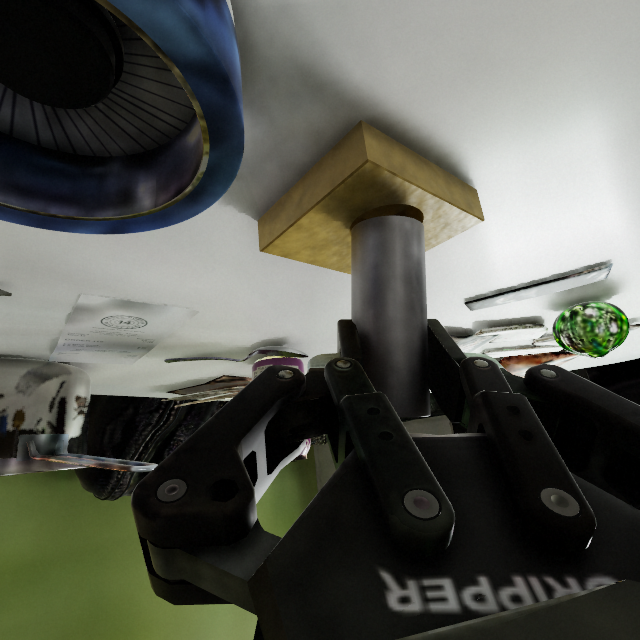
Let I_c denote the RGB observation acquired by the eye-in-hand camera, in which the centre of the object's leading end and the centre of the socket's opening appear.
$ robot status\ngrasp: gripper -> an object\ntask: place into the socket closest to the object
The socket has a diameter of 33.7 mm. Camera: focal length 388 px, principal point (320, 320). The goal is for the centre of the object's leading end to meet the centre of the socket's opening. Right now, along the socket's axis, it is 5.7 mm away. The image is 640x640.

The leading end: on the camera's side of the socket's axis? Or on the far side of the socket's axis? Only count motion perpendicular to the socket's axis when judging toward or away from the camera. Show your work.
Leading end at (387, 231), socket at (386, 226)
Gap along the axis ≈ 5.7 mm
Pushed straight in, it lands at (385, 220)
Its miss has a component of 6.0 px towards the camera
Scale that way ≈ 1.14 px/mm
Offset = 6.0 / 1.14 = 5.3 mm
=> camera's side

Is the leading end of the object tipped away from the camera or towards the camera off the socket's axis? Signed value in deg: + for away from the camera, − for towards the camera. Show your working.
Leading end at (387, 231)
50 mm back along its center line: (389, 345)
If it were straight, that would be at (406, 341)
The difference has a component of 2.8 px away from the camera
At about 0.55 px/mm, that's 2.8 / 0.55 = 5.1 mm
Its tail end leans asin(5.1 / 50) = 6° that way, so its leading end points towards the camera
=> -6

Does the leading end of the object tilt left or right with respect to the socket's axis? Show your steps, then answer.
Leading end at (387, 231)
50 mm back along its center line: (389, 345)
If it were straight, that would be at (406, 341)
The difference has a component of 18.2 px left
At about 2.5 px/mm, that's 18.2 / 2.5 = 7.3 mm
Its tail end leans asin(7.3 / 50) = 8° that way, so its leading end points right
=> right

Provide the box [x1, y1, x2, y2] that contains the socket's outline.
[349, 203, 423, 244]

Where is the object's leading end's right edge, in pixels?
(424, 228)

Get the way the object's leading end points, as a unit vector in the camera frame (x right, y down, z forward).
[0.01, -0.98, 0.18]

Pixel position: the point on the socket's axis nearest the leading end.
(388, 237)

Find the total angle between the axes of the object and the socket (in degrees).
10°
